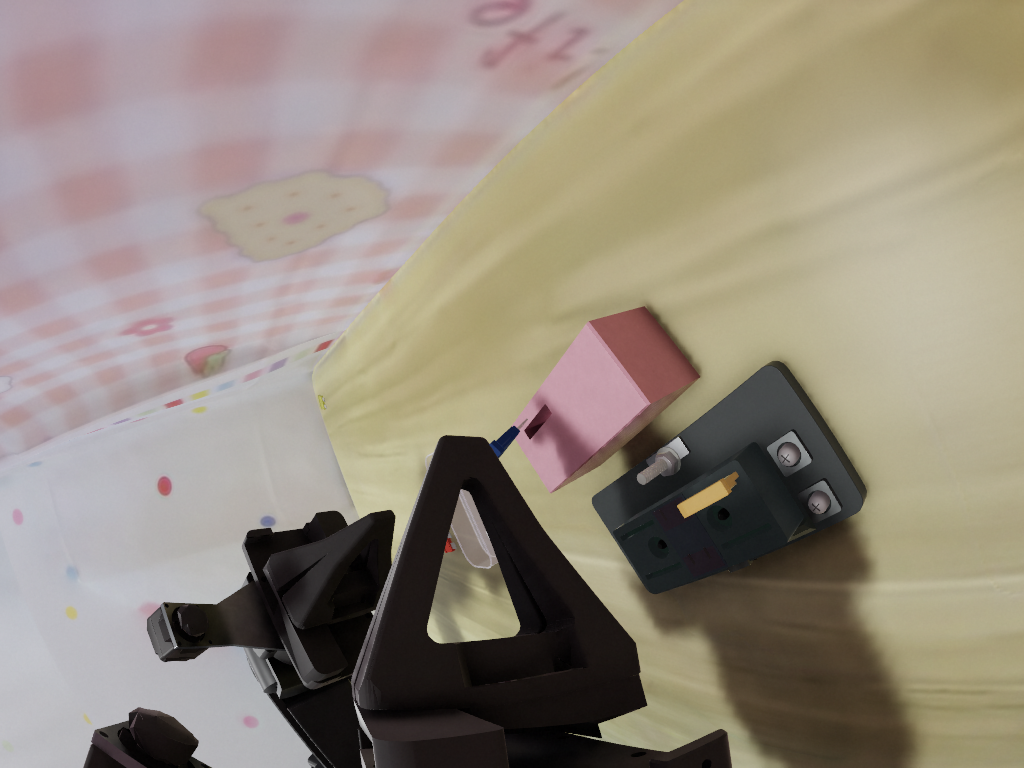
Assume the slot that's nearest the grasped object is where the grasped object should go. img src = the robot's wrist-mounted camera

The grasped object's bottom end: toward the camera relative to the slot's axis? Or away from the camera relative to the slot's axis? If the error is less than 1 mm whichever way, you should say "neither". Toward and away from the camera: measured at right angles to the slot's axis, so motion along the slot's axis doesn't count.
neither
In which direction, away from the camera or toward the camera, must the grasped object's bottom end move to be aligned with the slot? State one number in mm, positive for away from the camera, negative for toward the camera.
0.5
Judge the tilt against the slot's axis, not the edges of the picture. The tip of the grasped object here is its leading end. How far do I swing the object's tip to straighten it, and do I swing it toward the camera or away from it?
5°, toward the camera
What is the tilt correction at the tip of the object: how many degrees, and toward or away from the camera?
5° toward the camera
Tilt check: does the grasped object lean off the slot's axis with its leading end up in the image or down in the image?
Up
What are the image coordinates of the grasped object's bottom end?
x=519, y=428
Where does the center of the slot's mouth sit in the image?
x=537, y=422
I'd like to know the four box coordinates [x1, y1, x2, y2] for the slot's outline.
[523, 403, 552, 439]
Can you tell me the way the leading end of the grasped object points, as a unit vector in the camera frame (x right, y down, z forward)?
[0.59, -0.50, 0.63]
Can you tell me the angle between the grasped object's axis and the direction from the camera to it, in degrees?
54 degrees
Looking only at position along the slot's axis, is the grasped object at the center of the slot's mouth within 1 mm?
No
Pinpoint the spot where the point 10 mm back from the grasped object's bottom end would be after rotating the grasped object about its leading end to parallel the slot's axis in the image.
x=495, y=438
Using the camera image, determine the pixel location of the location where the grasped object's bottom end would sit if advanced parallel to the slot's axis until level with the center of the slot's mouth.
x=537, y=421
